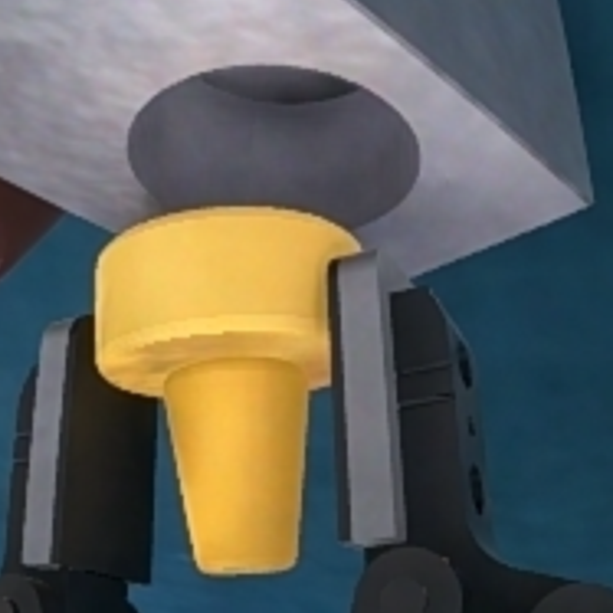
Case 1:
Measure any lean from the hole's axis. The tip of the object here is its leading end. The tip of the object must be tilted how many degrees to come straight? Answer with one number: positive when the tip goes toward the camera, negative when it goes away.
-8°

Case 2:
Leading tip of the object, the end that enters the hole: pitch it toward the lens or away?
Away

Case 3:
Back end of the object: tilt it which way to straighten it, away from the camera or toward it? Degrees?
Toward the camera, 8°

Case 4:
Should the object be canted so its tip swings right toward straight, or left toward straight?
Right

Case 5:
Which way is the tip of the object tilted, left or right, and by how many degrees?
Left, 7 degrees

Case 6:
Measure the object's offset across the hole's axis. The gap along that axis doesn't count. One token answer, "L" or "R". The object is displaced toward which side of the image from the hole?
L

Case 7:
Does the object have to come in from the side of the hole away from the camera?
Yes

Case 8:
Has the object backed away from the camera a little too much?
Yes

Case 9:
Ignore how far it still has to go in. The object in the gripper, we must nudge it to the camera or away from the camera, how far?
To the camera, 16.3 mm.
